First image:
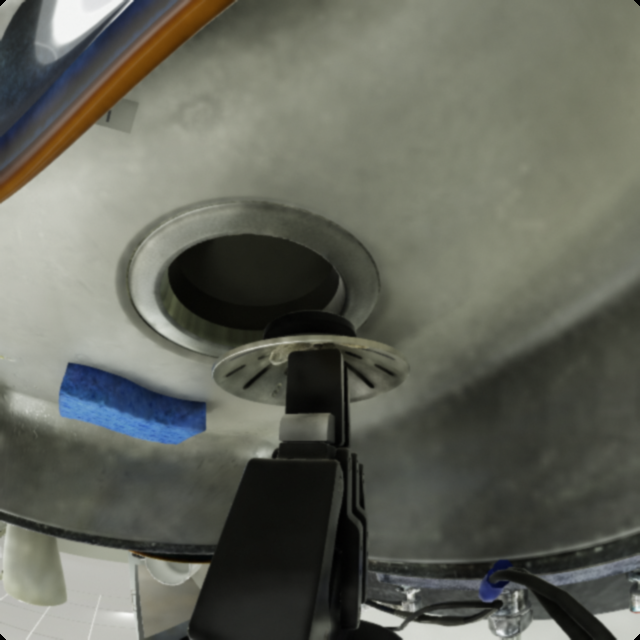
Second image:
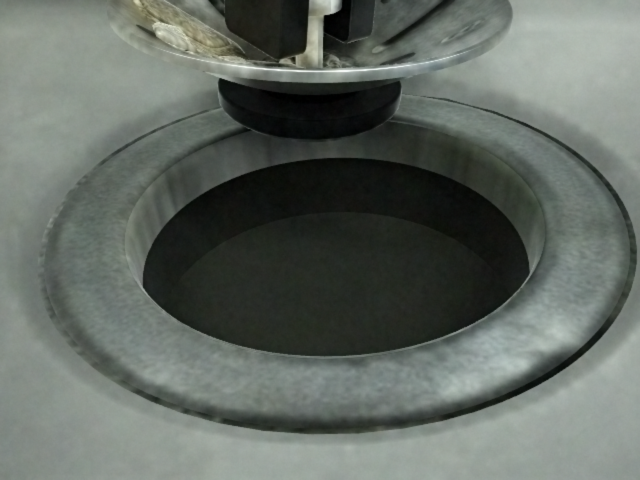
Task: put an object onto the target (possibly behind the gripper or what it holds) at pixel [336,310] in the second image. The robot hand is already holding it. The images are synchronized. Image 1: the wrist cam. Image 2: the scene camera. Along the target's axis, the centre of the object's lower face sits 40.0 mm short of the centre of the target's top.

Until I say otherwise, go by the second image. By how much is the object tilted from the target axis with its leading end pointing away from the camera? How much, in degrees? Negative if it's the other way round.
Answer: +1.3
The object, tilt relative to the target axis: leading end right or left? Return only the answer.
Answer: Left
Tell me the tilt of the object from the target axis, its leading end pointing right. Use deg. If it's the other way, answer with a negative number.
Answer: -3.6
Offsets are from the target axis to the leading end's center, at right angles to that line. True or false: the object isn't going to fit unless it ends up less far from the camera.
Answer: True
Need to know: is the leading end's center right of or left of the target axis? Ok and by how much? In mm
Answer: Left, 4.0 mm
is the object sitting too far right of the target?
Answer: no
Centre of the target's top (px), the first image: [254, 258]
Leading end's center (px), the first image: [309, 329]
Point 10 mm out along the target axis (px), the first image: [253, 273]
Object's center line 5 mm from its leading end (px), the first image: [309, 339]
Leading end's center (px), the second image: [309, 107]
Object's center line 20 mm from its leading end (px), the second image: [310, 22]
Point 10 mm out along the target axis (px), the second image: [334, 277]
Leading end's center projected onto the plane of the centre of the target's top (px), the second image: [317, 245]
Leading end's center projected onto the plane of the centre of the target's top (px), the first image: [304, 264]
